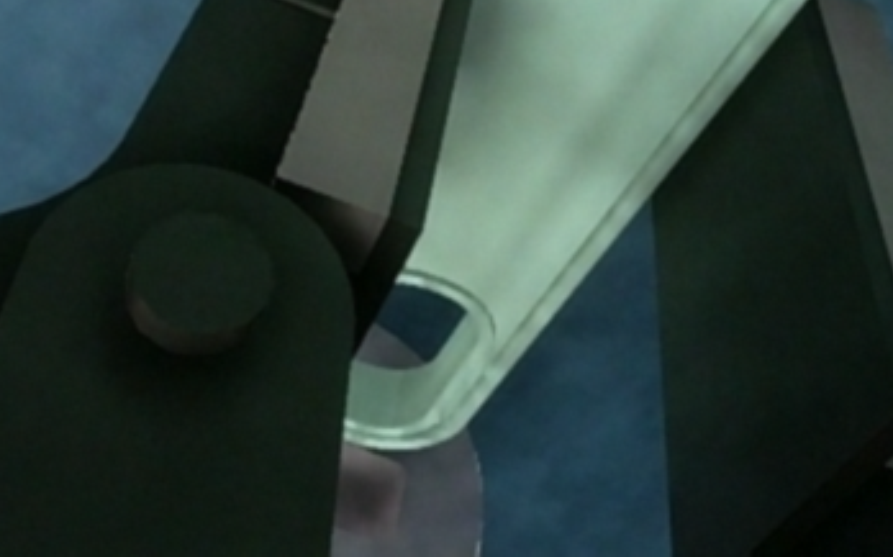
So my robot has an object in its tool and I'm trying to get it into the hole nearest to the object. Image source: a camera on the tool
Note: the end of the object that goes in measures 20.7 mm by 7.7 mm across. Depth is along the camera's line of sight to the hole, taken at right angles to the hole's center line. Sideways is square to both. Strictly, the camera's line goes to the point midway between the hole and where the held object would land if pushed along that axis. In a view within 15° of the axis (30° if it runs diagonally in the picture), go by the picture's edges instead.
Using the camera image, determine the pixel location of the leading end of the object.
[346, 409]
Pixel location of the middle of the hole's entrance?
[304, 470]
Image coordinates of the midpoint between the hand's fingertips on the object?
[582, 61]
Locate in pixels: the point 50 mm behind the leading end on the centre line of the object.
[539, 98]
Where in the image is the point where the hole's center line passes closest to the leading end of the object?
[326, 432]
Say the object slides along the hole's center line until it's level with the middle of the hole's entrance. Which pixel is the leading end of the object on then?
[323, 447]
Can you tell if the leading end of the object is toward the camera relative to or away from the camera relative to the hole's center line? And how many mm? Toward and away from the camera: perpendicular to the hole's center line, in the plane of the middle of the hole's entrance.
Away, 3 mm
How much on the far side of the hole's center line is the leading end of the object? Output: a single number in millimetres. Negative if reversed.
3
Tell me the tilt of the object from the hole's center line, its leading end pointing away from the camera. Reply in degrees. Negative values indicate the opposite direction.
0
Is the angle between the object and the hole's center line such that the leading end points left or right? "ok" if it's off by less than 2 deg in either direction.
ok
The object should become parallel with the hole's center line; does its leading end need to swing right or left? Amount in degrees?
Right, 1 deg
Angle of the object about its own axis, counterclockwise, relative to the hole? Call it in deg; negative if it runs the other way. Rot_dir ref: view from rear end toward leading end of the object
1
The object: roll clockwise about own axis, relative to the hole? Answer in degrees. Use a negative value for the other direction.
-1
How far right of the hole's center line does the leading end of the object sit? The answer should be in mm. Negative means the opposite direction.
1
